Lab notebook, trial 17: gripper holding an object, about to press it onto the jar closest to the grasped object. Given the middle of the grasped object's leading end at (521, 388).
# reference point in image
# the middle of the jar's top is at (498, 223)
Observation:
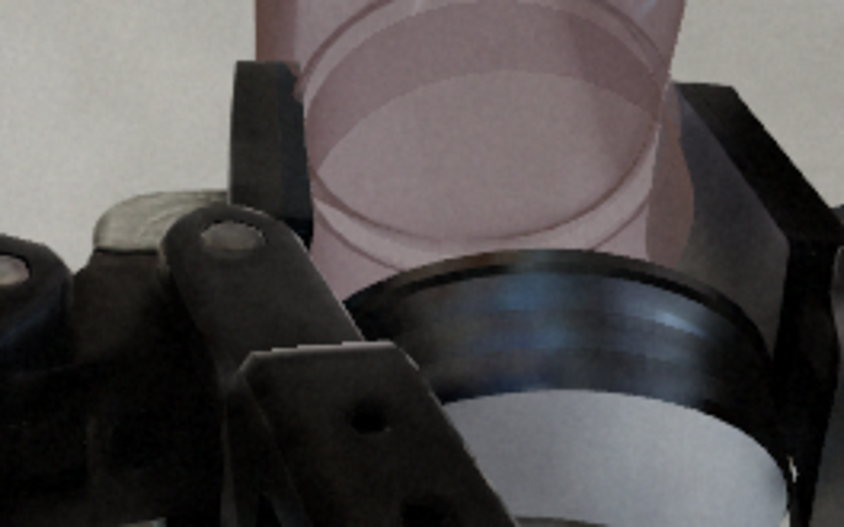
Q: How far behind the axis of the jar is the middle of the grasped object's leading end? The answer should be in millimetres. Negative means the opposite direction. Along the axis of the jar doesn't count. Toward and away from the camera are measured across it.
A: 7.8
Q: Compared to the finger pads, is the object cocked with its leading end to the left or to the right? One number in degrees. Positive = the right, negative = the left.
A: 1.4
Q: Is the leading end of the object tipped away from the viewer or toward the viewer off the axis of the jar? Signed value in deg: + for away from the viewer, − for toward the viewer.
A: -9.5
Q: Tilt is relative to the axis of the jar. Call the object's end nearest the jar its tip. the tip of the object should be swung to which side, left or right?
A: left
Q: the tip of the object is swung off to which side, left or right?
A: right
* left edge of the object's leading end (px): (283, 405)
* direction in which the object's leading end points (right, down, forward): [0.03, -0.67, 0.74]
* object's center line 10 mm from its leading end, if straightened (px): (535, 483)
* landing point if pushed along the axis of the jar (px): (506, 280)
